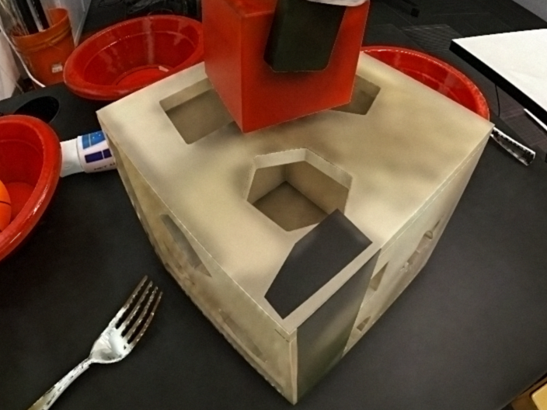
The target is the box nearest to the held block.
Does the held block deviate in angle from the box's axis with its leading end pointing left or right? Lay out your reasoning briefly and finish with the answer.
Leading end at [274, 87]
10 mm back along its center line: [275, 67]
If it were straight, that would be at [274, 67]
The difference has a component of 0.9 px right
At about 2.45 px/mm, that's 0.9 / 2.45 = 0.4 mm
Its back end leans asin(0.4 / 10) = 2° that way, so its leading end points left
Answer: left

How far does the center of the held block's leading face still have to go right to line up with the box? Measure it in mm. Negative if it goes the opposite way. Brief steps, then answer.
Leading end at [274, 87], box at [297, 114]
Gap along the axis ≈ 14.5 mm
Pushed straight on, it lands at [274, 114]
Its miss has a component of 22.5 px left
Scale that way ≈ 2.24 px/mm
Offset = 22.5 / 2.24 = 10.0 mm
Answer: +10.0

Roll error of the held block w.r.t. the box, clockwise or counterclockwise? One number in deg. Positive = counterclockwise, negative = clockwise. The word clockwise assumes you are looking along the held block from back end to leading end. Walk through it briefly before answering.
Across its leading end, its midline runs from [221, 101] to [322, 75]
Matched to the box, that would run from [228, 109] to [313, 69]
So it's rolled about 15° clockwise
Answer: -15
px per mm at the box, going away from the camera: 1.4
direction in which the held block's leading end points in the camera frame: [-0.16, 0.73, 0.67]
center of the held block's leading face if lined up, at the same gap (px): [298, 88]
